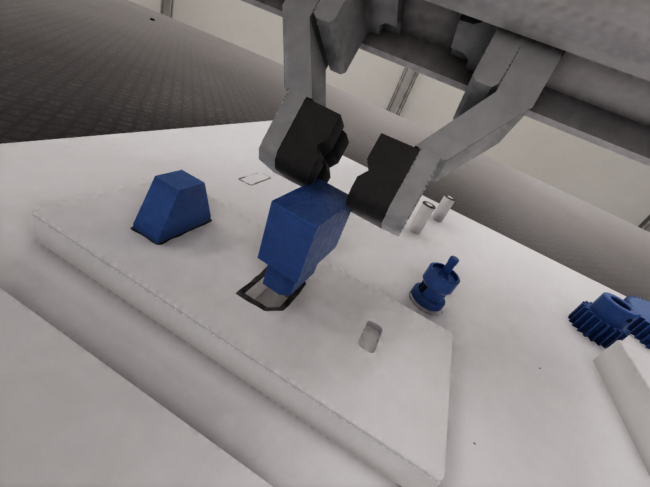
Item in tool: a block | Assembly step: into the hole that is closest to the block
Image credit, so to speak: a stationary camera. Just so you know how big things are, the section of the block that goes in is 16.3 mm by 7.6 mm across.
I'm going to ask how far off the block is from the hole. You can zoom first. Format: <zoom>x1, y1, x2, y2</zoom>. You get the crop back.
<zoom>170, 170, 380, 380</zoom>
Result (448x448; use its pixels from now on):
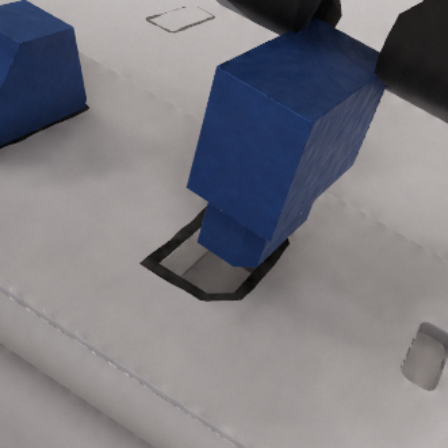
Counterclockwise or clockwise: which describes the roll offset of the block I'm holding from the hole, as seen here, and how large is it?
Clockwise, 4°.
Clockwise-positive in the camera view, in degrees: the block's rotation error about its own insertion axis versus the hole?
4°
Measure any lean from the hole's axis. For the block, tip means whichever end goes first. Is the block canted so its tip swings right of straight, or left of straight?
Right
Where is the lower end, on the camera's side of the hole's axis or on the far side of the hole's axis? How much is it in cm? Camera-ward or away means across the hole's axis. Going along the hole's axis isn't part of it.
camera's side, 0.02 cm
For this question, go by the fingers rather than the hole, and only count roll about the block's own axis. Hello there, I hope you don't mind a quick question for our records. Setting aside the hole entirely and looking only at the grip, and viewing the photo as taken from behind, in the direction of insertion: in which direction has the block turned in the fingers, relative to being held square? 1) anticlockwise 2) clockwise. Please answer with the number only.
2
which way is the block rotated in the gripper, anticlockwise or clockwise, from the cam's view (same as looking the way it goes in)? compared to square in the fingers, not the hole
clockwise
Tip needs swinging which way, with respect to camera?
Toward the camera.
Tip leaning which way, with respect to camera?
Away from the camera.
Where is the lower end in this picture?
(258, 227)
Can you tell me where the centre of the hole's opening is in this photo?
(228, 246)
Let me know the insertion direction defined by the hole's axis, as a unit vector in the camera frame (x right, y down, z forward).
[-0.35, 0.80, 0.50]
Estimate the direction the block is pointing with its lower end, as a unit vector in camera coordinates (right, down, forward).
[-0.30, 0.77, 0.56]
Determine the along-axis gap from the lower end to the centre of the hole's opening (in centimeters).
0.49 cm
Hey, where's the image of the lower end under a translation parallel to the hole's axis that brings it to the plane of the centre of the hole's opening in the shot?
(248, 254)
